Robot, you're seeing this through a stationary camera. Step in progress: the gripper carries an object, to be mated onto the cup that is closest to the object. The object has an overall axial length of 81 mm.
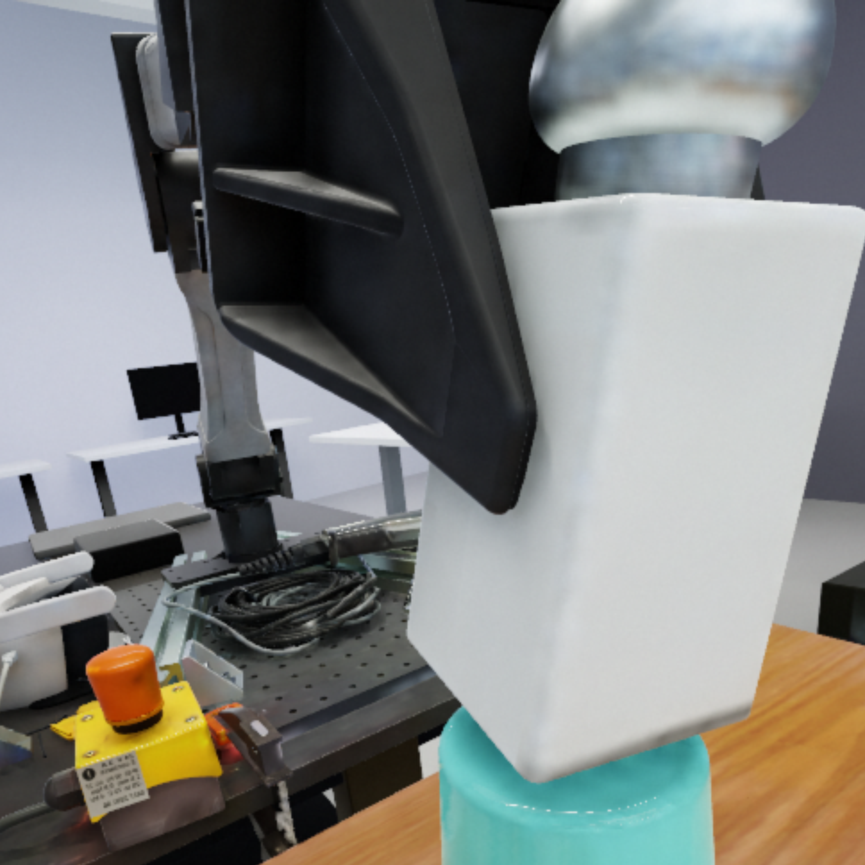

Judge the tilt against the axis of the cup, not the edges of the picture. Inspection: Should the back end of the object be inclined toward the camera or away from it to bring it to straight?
The back end should be inclined 6° away from the camera.

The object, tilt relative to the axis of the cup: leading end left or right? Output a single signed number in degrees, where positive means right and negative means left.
-10

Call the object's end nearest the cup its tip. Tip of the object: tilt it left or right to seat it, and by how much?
Right by 10°
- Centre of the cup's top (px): (565, 734)
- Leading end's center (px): (561, 674)
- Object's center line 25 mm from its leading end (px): (591, 512)
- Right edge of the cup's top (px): (706, 738)
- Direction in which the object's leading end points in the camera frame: [-0.01, 0.90, 0.44]
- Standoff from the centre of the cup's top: 10 mm
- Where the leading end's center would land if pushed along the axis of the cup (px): (564, 733)
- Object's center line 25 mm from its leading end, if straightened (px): (554, 506)
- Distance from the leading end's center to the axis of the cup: 0 mm
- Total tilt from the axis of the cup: 12°
